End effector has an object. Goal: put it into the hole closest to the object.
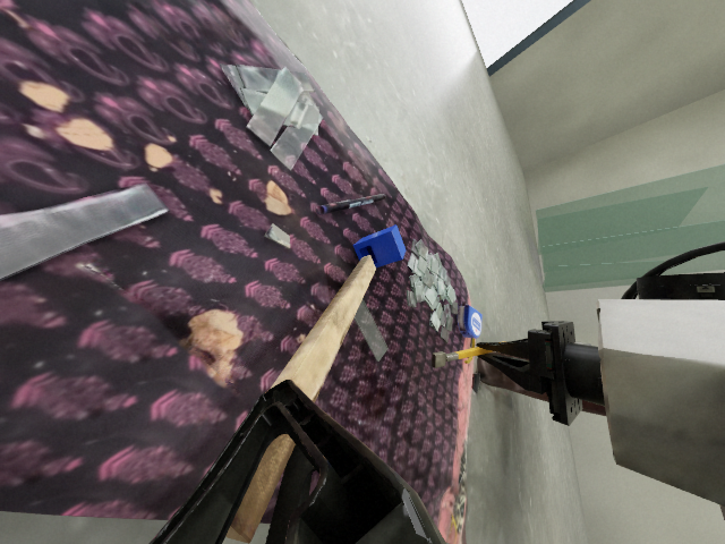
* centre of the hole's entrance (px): (368, 255)
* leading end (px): (369, 263)
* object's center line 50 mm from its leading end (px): (358, 281)
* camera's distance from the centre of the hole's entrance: 26.7 cm
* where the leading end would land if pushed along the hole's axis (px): (372, 258)
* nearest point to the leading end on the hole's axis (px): (364, 260)

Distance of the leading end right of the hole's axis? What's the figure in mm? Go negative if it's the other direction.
5.7

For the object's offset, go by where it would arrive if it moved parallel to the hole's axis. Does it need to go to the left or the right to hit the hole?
left

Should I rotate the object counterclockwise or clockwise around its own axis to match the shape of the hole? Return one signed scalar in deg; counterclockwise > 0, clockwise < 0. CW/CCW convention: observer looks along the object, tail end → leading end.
1.6

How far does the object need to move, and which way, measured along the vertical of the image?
3.0 mm toward the top

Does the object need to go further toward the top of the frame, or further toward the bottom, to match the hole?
Further toward the top

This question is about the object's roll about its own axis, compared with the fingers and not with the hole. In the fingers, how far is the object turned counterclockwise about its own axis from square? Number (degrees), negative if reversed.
-3.6

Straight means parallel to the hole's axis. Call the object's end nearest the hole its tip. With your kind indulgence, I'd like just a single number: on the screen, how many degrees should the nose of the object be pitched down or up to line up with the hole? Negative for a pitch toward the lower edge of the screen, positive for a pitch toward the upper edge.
-1.5°

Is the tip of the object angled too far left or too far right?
Too far left

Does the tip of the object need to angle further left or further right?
Further right
